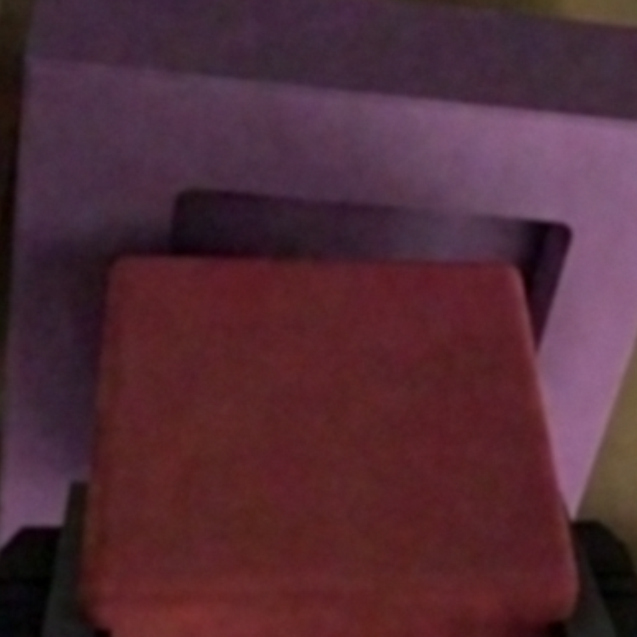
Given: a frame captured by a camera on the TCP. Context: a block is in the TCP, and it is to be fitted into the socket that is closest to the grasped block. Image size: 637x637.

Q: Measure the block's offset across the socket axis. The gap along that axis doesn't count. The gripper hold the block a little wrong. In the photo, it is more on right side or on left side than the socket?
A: Left side
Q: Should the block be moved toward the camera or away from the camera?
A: toward the camera
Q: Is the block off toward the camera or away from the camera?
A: away from the camera
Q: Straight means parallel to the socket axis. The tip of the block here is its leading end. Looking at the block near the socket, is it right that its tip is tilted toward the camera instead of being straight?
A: Yes
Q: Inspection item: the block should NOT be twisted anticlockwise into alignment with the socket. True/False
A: True
